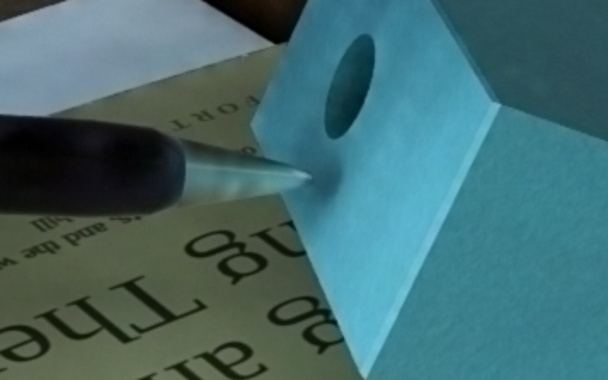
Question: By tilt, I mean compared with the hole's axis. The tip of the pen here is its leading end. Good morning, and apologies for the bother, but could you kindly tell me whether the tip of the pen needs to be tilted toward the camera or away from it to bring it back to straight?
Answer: Toward
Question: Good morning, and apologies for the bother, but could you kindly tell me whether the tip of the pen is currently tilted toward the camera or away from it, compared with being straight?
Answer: Away
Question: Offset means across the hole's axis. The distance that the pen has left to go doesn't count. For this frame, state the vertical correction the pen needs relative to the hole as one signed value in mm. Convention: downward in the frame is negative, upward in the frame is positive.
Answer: +10 mm
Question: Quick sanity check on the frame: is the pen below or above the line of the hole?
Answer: Below
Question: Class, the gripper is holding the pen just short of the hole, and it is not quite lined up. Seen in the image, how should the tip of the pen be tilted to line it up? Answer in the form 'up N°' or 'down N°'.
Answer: down 15°
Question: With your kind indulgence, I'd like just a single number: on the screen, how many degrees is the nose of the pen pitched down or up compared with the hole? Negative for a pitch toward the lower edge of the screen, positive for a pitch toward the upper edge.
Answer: +15°
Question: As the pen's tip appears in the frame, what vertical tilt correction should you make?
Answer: Tip tilted down
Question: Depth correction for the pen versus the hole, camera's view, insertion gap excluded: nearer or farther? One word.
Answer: farther
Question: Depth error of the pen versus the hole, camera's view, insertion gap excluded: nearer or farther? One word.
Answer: nearer
